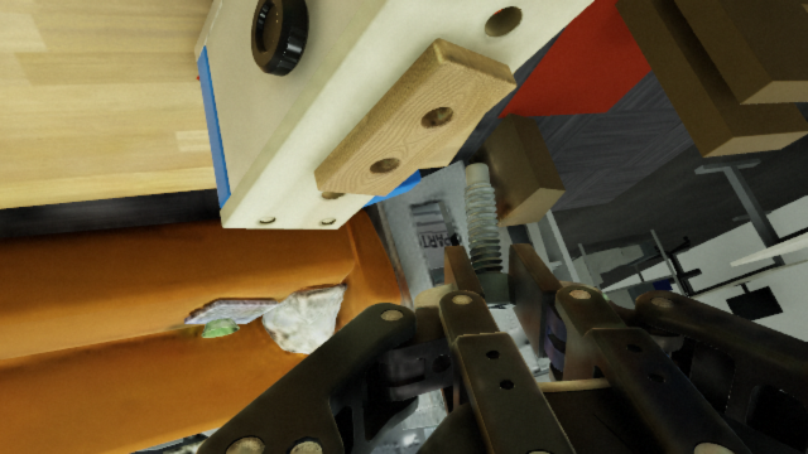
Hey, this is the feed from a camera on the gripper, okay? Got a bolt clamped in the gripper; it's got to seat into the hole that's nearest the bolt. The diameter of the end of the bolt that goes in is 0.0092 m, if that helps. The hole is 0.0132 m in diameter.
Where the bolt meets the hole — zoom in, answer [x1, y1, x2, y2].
[340, 50, 590, 300]
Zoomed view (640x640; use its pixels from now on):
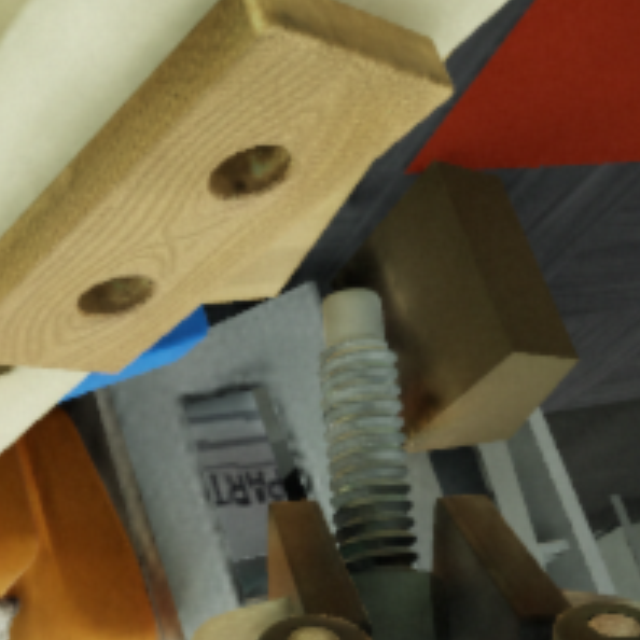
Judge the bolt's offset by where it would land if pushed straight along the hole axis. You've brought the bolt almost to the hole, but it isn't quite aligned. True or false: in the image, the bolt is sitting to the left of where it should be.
False
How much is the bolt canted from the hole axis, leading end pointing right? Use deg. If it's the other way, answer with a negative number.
13
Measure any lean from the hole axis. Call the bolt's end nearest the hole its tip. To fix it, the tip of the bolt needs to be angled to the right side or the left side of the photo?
It needs to be angled to the left side.
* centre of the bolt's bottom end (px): (350, 299)
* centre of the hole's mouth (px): (251, 173)
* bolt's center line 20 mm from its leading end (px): (363, 429)
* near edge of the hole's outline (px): (242, 152)
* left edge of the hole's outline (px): (210, 189)
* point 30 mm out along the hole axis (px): (312, 344)
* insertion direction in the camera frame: [-0.27, -0.90, 0.34]
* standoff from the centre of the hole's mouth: 25.2 mm
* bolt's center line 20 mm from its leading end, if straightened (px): (396, 421)
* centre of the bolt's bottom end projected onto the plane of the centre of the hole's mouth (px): (297, 157)
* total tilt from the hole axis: 13°
